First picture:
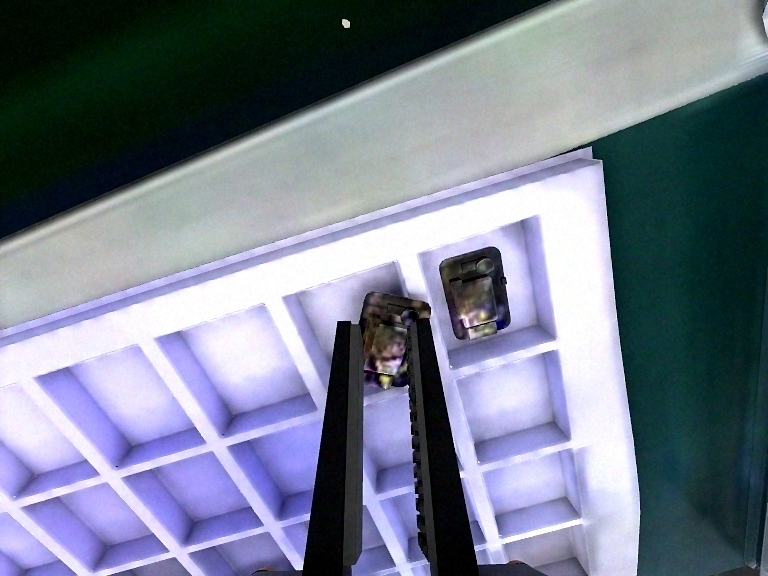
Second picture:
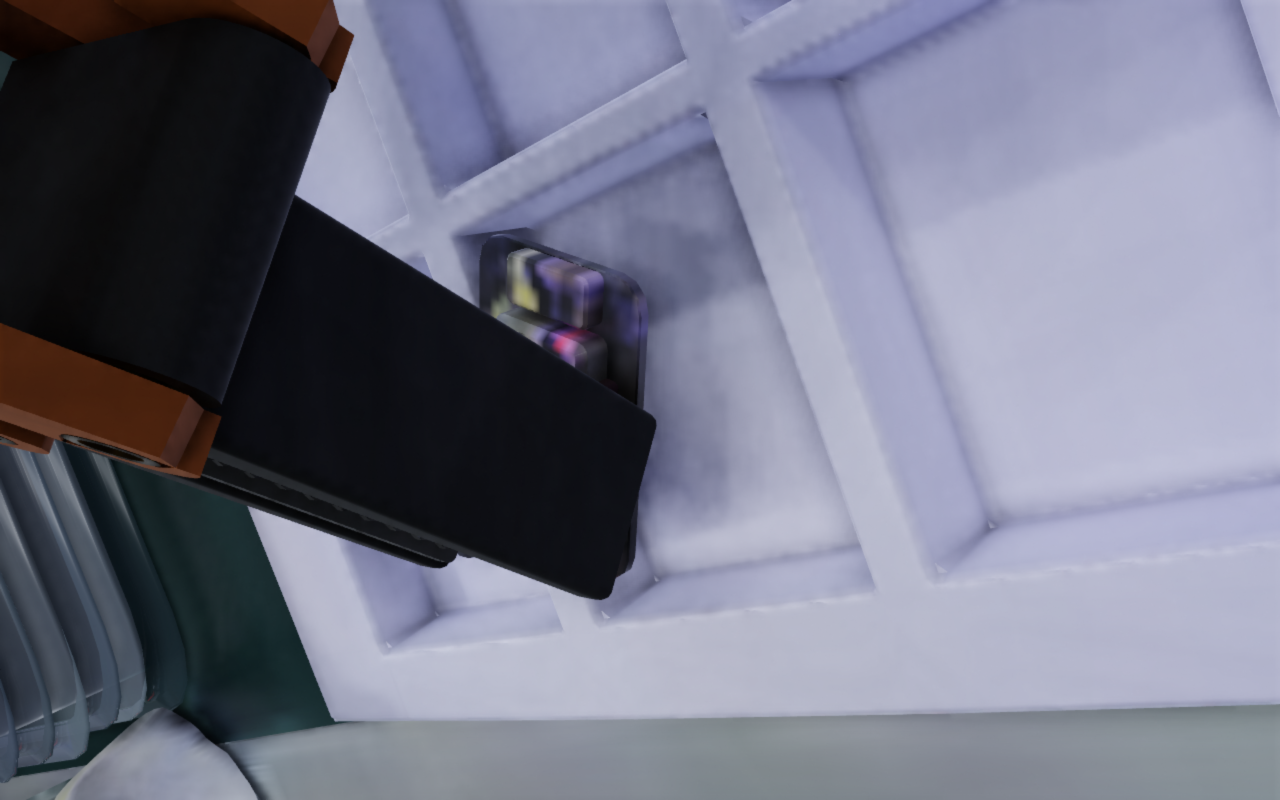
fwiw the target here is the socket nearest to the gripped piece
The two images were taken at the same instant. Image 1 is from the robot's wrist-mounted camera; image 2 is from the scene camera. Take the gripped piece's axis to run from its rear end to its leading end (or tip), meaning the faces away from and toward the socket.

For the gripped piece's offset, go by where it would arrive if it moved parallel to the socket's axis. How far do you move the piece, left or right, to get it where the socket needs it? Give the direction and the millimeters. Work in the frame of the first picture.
10.2 mm left
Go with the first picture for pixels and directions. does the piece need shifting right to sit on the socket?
no
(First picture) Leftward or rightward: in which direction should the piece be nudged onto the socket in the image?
Leftward
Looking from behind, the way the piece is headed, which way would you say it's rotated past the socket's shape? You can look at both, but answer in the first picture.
Clockwise.
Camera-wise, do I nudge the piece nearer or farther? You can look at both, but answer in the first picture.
farther
